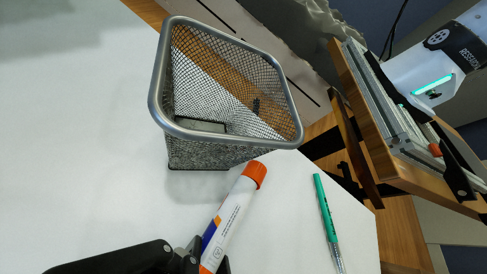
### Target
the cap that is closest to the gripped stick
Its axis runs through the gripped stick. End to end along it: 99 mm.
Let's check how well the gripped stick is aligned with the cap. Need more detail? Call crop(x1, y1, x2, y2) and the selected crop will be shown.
crop(180, 154, 300, 274)
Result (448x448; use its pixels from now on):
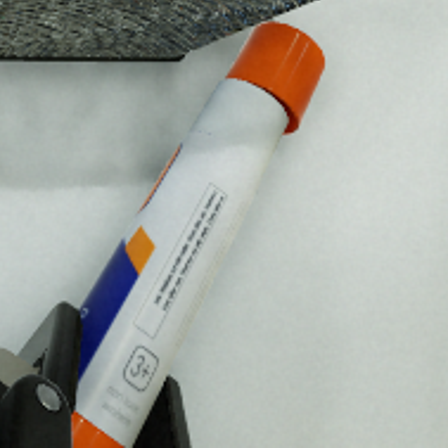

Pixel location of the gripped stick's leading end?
(251, 105)

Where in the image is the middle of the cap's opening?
(258, 108)

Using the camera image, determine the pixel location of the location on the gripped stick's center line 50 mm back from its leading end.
(164, 263)

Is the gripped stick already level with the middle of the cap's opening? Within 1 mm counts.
Yes

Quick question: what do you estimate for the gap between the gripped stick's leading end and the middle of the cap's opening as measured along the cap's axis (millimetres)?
0.6 mm

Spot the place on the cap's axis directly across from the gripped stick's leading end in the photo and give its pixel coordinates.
(257, 109)

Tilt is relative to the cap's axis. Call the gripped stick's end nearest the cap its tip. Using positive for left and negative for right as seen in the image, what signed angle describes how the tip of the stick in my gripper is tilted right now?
-1.7°
